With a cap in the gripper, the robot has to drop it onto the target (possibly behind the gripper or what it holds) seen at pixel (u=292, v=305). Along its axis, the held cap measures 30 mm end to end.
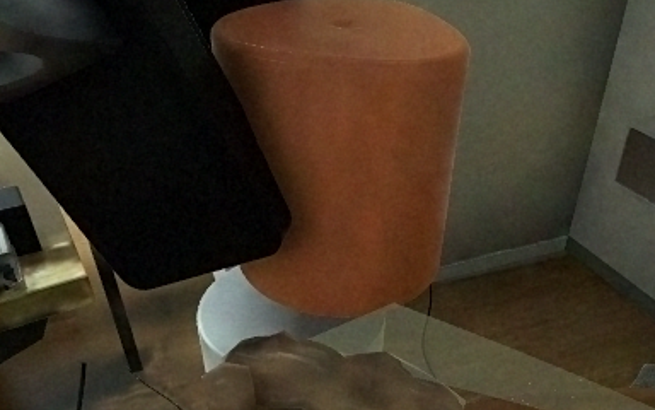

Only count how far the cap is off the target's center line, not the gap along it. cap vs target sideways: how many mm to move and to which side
7 mm, left
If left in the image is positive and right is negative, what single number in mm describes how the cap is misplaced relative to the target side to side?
-7 mm
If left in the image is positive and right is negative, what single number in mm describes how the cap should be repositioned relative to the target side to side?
+7 mm
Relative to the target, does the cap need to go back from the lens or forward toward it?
Forward toward the lens, 2 mm.
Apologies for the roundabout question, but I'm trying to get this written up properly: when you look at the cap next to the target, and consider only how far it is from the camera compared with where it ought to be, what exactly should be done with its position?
Move it closer to the camera
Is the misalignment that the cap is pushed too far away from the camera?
Yes
